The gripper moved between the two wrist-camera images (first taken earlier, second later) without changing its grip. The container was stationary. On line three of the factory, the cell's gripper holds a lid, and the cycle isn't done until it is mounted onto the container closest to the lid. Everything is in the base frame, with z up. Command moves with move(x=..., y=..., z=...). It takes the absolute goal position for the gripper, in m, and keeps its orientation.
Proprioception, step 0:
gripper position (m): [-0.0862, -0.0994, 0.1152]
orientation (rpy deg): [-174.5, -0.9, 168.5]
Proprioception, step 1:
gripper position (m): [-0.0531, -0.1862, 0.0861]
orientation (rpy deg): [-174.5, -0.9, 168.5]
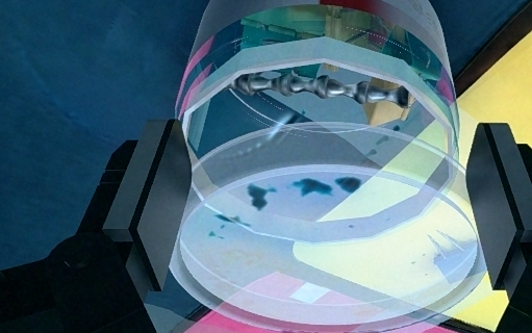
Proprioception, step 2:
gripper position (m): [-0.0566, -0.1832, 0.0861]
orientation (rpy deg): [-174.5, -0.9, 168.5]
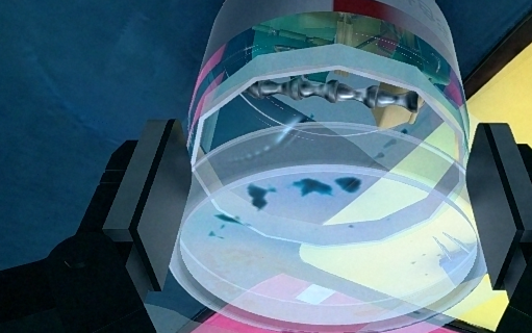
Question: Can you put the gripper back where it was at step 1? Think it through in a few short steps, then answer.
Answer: Now at [-0.0566, -0.1832, 0.0861]
Move by [0.0035, -0.0030, 0.0000]
x: -0.0566 + 0.0035 = -0.0531
y: -0.1832 - 0.0030 = -0.1862
z: 0.0861 + 0.0000 = 0.0861
Final answer: move(x=-0.0531, y=-0.1862, z=0.0861)

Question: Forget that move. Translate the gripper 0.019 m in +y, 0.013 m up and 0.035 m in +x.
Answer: move(x=-0.0216, y=-0.1642, z=0.0991)

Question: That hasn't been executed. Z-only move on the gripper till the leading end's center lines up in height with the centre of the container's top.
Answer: move(x=-0.0566, y=-0.1832, z=0.0659)
